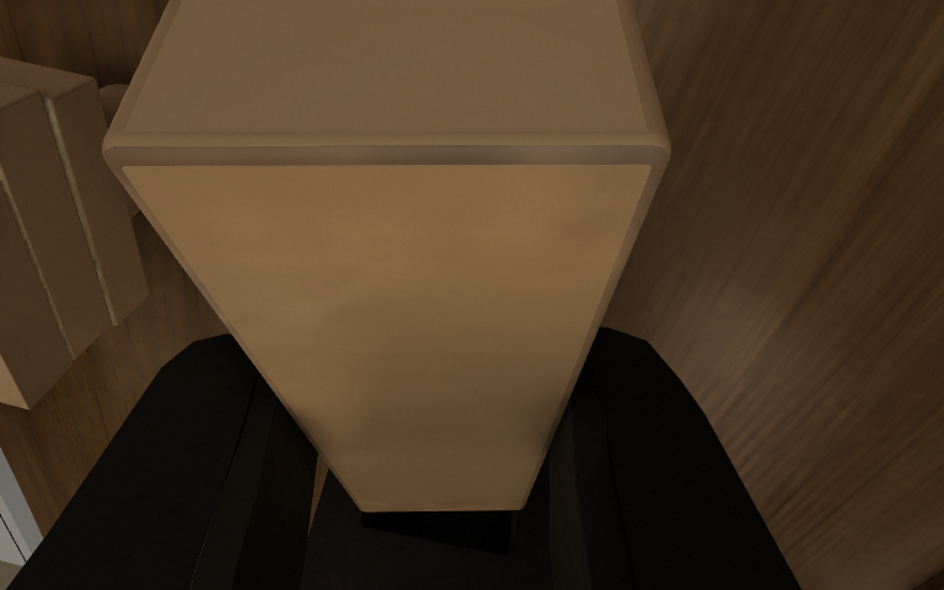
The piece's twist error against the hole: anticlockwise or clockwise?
The twist error is anticlockwise.
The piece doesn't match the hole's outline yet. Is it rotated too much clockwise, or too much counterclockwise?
It's rotated too much counterclockwise.
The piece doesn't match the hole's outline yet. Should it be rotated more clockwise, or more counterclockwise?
It should be rotated more clockwise.
